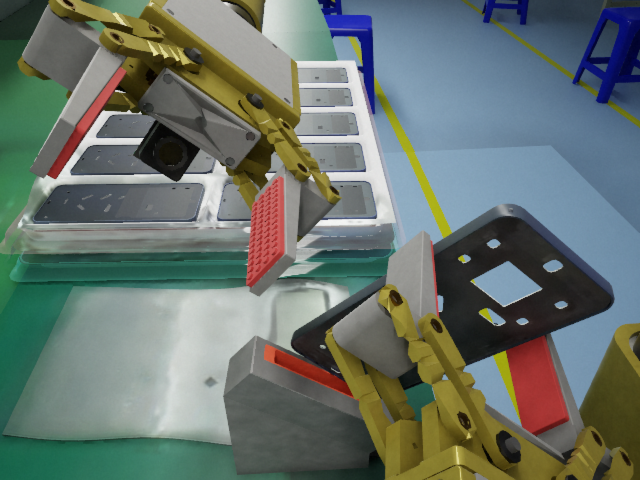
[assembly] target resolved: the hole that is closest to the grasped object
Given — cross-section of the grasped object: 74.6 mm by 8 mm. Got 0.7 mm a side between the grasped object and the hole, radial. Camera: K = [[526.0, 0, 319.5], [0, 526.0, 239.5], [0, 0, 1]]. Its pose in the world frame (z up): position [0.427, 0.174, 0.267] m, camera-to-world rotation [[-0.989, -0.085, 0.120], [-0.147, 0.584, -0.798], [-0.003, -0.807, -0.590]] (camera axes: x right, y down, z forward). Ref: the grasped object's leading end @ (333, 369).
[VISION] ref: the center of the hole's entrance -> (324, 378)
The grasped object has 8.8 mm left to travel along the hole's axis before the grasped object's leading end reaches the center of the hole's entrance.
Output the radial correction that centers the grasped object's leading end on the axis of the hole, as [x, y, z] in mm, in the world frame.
[-0.2, 2.0, -0.2]

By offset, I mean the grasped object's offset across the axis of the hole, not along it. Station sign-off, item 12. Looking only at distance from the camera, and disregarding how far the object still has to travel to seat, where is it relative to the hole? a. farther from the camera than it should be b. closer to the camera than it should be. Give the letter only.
a

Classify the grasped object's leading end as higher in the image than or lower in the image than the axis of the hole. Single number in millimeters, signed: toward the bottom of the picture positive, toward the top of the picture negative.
-1.3

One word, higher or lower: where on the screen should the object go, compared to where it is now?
lower

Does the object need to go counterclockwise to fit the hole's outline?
Yes

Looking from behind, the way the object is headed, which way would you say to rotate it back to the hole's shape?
Counterclockwise.

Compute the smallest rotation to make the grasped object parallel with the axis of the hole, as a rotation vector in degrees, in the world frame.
[8, 2, 6]

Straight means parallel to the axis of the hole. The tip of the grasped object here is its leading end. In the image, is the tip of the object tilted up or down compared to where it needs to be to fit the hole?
up

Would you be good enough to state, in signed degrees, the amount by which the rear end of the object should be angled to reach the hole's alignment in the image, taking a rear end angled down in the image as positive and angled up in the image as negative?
-7°

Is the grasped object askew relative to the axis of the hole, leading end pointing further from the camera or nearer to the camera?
Further

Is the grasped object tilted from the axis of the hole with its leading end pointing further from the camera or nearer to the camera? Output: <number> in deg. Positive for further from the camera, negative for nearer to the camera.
+7

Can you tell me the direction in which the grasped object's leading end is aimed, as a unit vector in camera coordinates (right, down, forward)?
[-0.59, 0.46, 0.66]

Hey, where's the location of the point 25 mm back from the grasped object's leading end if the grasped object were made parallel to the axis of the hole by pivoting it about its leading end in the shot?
(358, 350)

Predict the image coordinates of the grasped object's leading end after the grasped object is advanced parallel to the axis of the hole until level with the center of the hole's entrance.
(324, 375)
